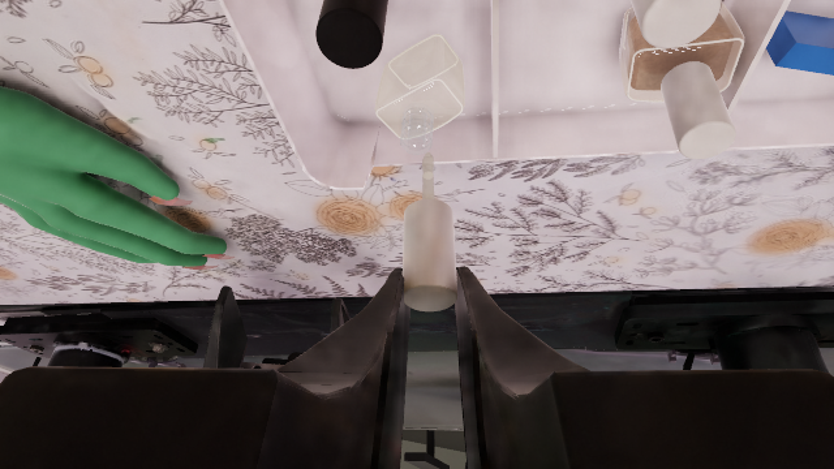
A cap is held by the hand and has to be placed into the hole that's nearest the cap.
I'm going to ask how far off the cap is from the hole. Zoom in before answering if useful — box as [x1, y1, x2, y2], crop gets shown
[330, 110, 470, 250]
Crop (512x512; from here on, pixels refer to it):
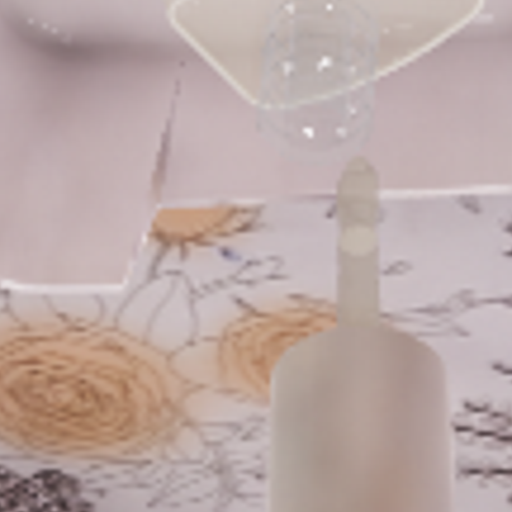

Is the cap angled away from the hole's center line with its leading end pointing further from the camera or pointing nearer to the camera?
Further

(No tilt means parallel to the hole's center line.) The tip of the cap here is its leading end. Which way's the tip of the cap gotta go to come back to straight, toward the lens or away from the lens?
Toward

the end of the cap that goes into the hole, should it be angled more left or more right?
right

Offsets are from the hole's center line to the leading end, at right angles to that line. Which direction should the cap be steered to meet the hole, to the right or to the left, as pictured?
It should be steered to the left.

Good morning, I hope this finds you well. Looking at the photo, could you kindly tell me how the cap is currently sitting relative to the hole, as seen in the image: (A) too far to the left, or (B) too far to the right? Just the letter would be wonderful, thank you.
B

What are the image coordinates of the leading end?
(357, 164)

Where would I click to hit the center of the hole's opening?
(313, 129)

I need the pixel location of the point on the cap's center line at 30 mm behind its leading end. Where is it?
(360, 410)

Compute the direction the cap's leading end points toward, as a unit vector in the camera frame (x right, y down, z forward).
[0.00, -0.80, 0.60]

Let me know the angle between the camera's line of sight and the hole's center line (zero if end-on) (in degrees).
46.3°

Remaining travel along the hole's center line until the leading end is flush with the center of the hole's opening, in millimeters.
4.6 mm

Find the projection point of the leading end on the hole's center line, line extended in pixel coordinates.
(310, 164)

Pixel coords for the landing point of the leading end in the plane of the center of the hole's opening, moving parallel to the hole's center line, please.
(359, 128)
